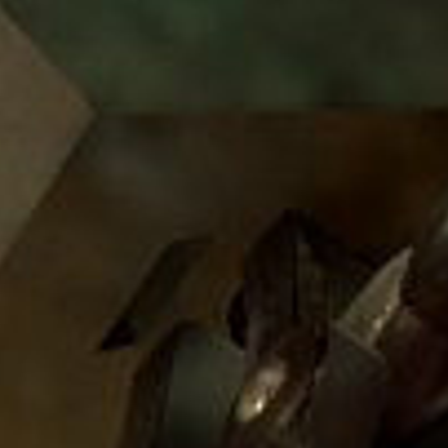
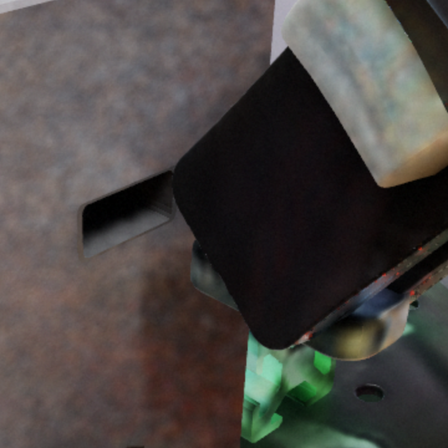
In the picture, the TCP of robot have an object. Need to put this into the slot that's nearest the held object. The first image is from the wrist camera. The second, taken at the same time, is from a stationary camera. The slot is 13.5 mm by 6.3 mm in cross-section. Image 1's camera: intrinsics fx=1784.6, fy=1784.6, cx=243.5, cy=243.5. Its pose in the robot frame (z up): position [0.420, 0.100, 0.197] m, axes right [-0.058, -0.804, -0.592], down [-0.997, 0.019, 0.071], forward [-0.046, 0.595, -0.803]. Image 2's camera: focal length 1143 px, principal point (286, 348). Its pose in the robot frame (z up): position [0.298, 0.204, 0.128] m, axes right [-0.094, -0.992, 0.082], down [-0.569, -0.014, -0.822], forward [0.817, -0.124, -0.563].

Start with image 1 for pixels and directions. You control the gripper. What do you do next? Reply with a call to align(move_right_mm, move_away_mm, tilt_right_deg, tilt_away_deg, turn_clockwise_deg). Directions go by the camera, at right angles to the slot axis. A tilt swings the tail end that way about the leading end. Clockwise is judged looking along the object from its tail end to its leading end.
align(-8.9, 0.0, 1, 0, -3)
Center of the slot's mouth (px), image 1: (153, 296)
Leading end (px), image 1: (261, 273)
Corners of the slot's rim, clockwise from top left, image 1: (168, 245), (210, 240), (138, 343), (96, 351)
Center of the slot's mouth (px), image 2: (129, 213)
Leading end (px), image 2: (213, 245)
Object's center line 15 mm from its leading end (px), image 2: (319, 296)
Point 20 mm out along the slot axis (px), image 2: (273, 283)
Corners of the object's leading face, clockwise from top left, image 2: (182, 239), (246, 212), (242, 250), (179, 279)
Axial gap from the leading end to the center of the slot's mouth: 5.5 mm
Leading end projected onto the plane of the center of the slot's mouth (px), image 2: (177, 227)
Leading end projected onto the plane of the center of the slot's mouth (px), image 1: (224, 232)
